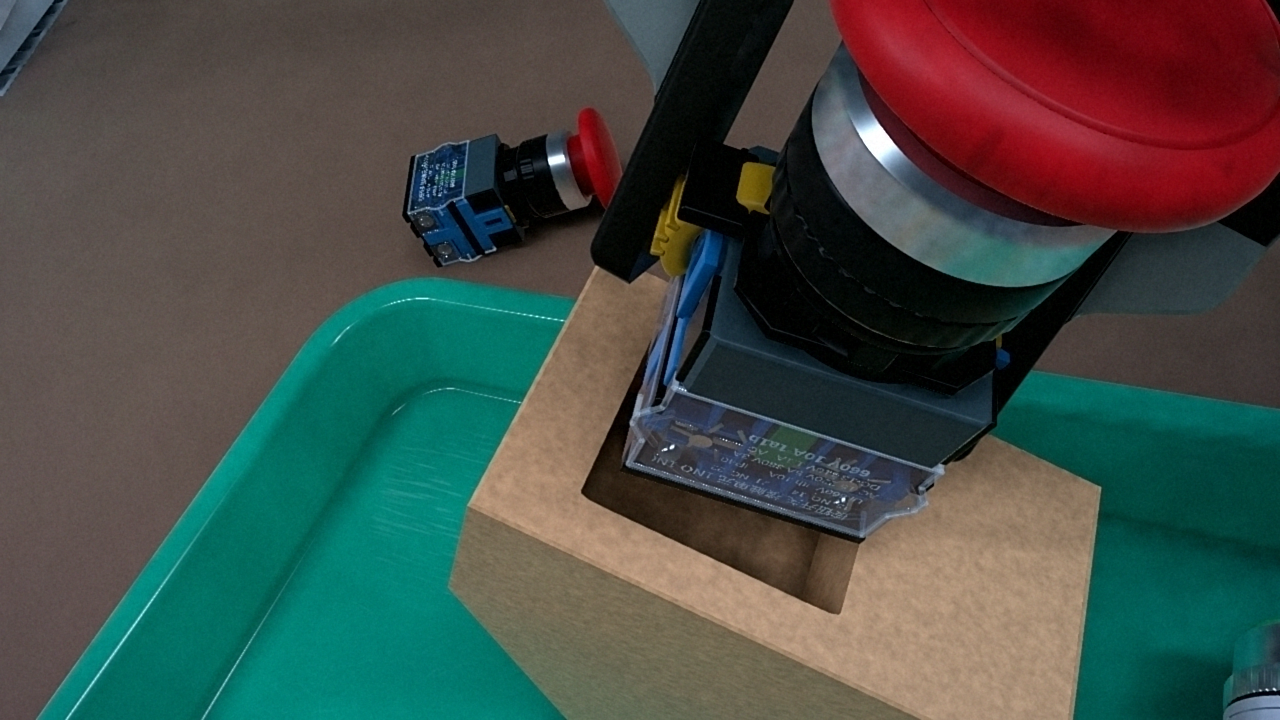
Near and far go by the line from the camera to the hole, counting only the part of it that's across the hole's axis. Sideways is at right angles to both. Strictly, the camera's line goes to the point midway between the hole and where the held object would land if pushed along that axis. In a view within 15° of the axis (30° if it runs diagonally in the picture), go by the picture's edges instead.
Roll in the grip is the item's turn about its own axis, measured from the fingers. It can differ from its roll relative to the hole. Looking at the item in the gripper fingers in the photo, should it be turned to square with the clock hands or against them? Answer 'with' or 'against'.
with
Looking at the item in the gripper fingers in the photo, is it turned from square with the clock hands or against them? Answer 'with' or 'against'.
against
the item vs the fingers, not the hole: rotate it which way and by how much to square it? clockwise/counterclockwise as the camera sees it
clockwise, 16.4°
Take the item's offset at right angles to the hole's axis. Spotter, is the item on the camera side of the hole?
No
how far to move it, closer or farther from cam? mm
closer, 5 mm
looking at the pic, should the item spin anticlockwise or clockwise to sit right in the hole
clockwise
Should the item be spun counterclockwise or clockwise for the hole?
Clockwise
